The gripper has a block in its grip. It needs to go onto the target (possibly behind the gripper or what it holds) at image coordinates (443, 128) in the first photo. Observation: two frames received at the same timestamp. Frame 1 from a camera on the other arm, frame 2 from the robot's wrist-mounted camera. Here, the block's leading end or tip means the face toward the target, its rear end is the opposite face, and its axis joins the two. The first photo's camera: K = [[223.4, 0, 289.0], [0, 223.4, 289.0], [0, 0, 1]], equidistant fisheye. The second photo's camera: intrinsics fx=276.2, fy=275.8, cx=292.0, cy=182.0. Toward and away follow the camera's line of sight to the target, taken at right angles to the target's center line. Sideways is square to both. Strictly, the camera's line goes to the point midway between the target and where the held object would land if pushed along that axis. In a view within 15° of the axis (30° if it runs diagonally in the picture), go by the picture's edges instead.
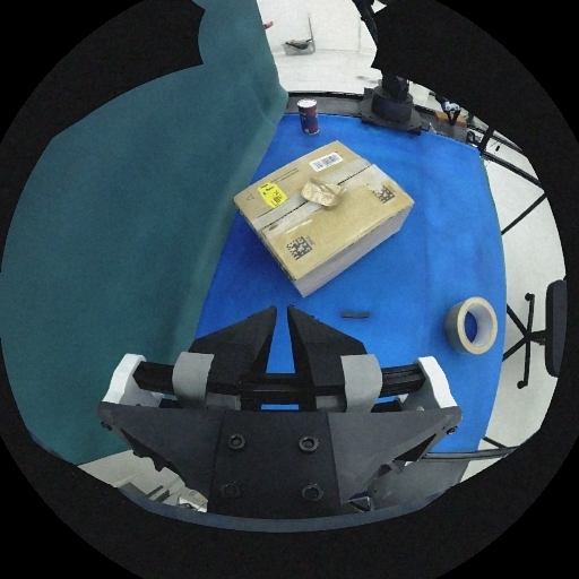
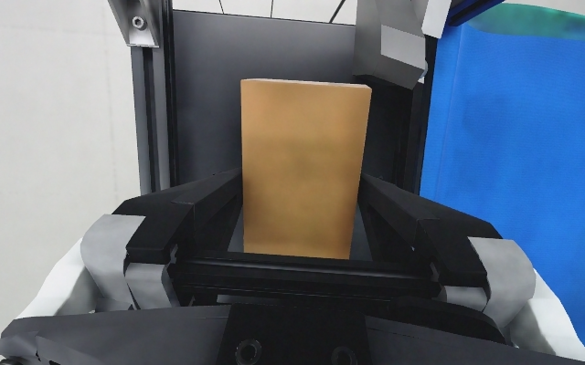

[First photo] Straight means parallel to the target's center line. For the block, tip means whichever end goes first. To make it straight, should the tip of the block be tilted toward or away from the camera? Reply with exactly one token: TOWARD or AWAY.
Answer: AWAY

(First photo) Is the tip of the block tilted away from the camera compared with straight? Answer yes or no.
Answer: no

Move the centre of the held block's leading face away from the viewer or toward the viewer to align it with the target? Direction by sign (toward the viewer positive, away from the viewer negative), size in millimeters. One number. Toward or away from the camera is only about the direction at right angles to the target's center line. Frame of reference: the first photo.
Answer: -0.8

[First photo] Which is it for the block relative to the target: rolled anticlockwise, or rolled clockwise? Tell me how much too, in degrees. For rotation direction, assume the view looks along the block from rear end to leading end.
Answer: clockwise, 1 degree

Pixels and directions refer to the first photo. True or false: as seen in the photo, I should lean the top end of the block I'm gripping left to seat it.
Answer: False

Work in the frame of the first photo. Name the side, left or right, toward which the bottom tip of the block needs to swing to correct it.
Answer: left

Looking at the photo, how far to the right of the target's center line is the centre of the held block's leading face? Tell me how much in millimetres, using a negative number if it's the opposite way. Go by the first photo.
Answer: 16.0

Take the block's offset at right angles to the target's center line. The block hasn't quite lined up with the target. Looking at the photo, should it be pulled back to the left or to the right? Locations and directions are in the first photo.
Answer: It should be pulled back to the left.
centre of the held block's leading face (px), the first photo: (450, 123)
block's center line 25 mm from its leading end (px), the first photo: (451, 117)
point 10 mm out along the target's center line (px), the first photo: (444, 126)
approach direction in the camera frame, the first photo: [0.16, 0.25, 0.95]
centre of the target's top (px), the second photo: (289, 181)
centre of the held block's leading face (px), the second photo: (304, 169)
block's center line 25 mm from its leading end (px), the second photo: (304, 183)
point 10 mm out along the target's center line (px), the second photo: (290, 184)
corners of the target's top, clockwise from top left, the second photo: (172, 8), (409, 25), (377, 313), (185, 317)

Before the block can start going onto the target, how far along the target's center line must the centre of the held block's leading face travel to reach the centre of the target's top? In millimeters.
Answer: Unclear at this size: probably 5 to 98 mm. A closer look would settle it.
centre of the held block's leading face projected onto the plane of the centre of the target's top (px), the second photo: (299, 162)
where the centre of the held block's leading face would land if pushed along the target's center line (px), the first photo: (447, 130)

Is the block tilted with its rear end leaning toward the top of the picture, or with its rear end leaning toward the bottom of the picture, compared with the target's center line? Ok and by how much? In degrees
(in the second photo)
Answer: down, 9 degrees

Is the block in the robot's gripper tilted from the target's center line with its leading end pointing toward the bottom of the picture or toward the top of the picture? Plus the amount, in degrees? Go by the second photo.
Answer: up, 9 degrees

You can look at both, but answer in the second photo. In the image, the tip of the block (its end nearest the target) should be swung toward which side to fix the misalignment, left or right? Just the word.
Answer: left
